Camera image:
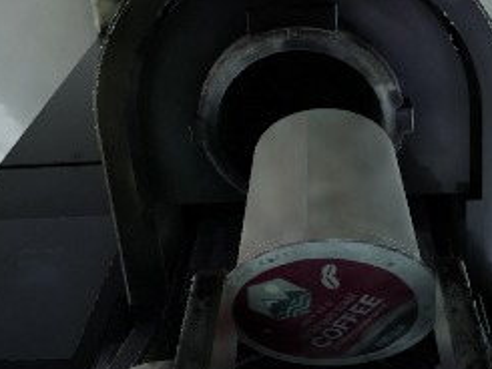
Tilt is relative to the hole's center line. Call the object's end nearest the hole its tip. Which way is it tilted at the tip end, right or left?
left

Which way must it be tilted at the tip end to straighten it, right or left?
right

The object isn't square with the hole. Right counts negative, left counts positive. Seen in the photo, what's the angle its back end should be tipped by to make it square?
2.8°

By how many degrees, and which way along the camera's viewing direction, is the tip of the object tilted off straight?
18.5° toward the camera

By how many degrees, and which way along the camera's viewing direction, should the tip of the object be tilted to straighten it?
18.5° away from the camera

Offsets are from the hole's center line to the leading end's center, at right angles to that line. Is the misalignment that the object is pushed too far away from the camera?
Yes

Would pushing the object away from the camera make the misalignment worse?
Yes

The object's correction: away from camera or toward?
Toward the camera.

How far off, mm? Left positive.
-6.7 mm

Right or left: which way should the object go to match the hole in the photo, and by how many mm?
Left, 6.7 mm
